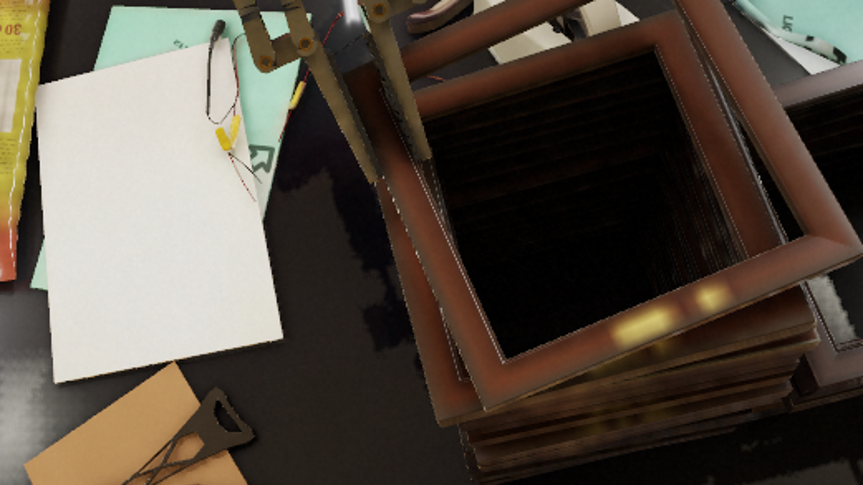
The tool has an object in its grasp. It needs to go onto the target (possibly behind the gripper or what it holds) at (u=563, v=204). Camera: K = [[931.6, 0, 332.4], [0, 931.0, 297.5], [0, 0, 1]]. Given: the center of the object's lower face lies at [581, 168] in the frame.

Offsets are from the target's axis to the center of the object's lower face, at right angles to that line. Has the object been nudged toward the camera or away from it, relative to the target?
Away from it
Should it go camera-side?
Yes.
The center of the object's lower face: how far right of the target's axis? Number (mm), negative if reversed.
8.5
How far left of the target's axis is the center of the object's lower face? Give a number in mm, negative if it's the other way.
-8.5
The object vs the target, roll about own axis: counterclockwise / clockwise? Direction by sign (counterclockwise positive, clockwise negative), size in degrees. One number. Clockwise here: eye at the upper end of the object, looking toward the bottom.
8
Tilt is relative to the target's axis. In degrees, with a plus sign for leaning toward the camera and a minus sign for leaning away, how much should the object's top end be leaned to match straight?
-8°
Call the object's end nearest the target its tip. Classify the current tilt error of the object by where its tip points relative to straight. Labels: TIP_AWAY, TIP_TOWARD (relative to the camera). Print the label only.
TIP_AWAY
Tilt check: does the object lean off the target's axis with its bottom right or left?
Left
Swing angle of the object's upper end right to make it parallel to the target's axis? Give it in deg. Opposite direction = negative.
-3
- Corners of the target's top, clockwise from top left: [355, 108], [677, 7], [817, 321], [436, 422]
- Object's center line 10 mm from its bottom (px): [583, 160]
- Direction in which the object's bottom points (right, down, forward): [0.18, 0.22, 0.96]
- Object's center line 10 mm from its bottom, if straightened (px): [582, 157]
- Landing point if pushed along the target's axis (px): [581, 189]
